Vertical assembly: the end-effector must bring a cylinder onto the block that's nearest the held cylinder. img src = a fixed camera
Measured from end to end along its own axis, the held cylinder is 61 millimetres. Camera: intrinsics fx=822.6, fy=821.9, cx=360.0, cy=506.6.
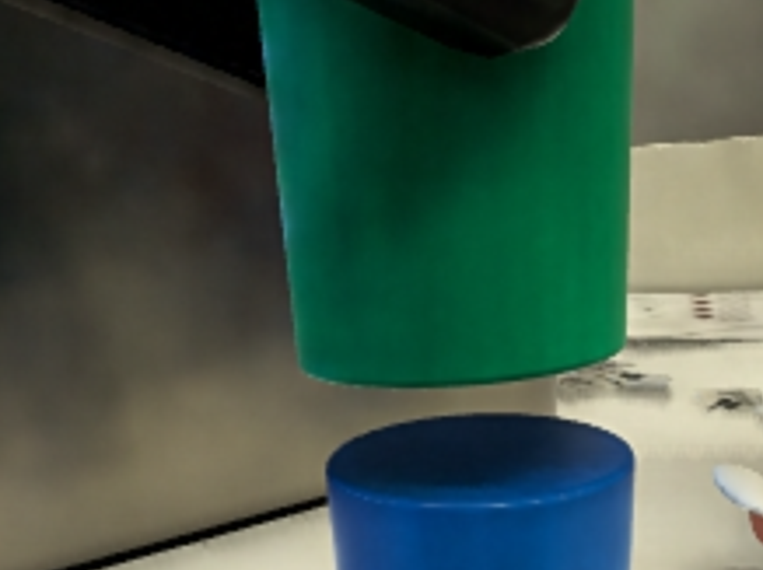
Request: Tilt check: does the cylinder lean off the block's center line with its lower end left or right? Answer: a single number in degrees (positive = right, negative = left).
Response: 1

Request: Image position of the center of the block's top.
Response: x=476, y=449

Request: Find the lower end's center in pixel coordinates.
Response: x=458, y=355

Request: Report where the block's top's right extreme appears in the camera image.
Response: x=634, y=443

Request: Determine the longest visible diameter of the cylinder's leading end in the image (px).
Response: 327

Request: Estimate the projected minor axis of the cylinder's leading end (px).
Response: 58

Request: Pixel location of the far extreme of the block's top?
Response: x=473, y=411

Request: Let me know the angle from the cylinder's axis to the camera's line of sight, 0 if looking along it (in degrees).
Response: 80

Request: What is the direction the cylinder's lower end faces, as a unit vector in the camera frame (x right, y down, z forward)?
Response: [0.09, 0.94, 0.34]

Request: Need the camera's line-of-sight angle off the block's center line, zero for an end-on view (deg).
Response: 73

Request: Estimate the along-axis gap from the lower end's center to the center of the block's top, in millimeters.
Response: 9.5

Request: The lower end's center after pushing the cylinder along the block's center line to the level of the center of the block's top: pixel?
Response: x=461, y=453

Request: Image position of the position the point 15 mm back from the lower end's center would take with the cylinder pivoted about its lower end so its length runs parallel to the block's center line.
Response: x=452, y=181
